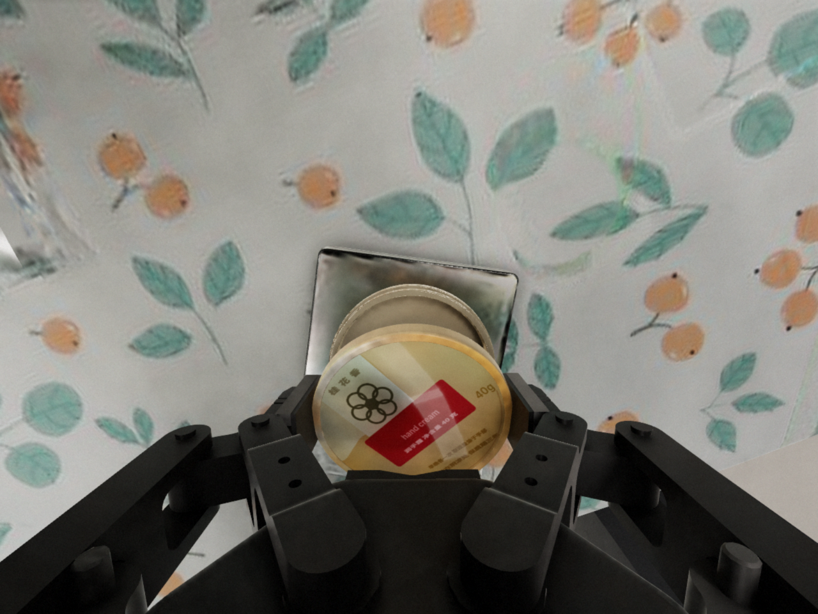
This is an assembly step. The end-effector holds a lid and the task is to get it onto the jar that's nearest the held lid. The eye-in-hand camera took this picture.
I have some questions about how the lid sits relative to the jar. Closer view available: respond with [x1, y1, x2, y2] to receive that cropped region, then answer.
[230, 140, 590, 500]
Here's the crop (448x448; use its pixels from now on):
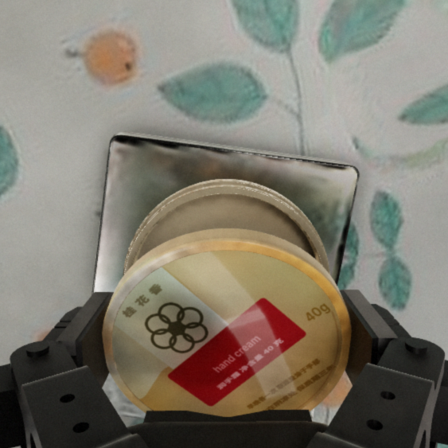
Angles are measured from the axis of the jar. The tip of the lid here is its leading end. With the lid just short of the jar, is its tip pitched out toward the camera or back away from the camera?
Out toward the camera
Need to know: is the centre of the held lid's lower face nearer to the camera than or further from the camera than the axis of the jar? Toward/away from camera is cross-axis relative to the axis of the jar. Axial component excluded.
further
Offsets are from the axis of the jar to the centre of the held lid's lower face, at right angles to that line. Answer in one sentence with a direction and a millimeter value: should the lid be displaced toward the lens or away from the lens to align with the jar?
It should be displaced 9.0 mm toward the lens.
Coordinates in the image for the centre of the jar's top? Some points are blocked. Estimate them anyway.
x=226, y=290
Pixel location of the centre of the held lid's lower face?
x=226, y=334
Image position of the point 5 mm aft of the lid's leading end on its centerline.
x=226, y=345
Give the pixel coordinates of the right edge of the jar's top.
x=332, y=286
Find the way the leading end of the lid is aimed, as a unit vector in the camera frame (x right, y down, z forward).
[0.00, -0.41, 0.91]
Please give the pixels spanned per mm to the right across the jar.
2.9
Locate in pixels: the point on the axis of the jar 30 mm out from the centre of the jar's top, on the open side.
x=228, y=328
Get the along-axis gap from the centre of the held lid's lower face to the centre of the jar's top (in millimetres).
14.4 mm
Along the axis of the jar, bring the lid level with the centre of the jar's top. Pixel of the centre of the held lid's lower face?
x=226, y=315
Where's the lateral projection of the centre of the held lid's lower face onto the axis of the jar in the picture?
x=227, y=306
